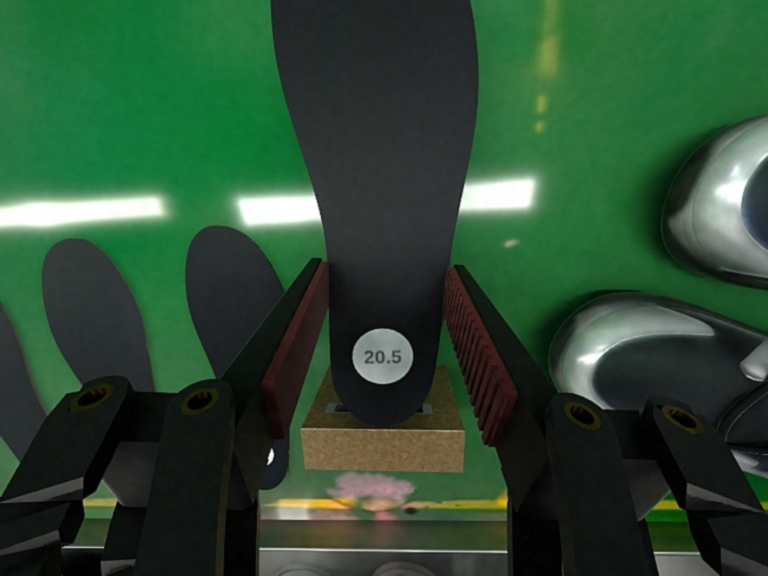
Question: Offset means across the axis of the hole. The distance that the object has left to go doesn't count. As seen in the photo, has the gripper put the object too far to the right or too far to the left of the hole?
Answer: It has put it too far to the right.
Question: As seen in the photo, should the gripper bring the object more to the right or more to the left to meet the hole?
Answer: It should bring it more to the left.
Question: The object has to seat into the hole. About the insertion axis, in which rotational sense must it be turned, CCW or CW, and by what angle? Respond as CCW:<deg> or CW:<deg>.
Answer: CW:3
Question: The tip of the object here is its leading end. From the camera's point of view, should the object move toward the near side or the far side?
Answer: Toward the far side.
